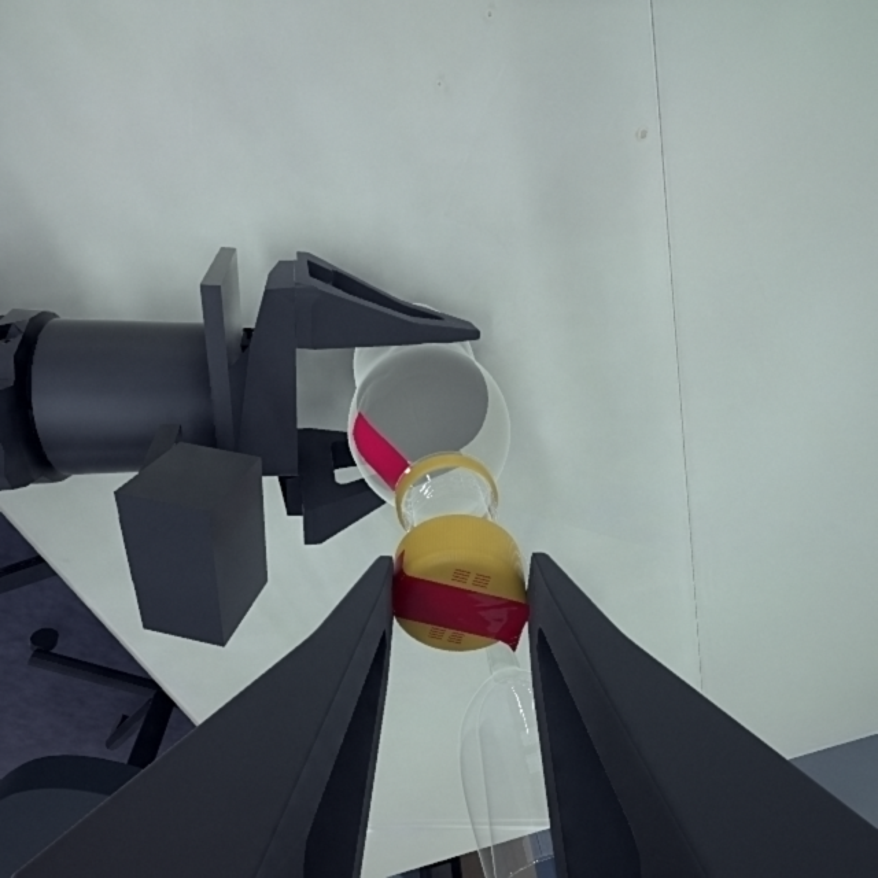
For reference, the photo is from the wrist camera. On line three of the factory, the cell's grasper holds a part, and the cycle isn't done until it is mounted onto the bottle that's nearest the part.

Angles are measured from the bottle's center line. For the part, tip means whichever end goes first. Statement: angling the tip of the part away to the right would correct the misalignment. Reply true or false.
false
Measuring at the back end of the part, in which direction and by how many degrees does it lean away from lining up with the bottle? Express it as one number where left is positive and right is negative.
+8°
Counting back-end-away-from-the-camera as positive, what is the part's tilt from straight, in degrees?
-2 degrees
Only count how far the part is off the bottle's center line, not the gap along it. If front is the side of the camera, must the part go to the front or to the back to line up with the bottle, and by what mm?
To the back, 9.0 mm.
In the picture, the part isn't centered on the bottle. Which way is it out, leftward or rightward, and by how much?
Leftward, 1.0 mm
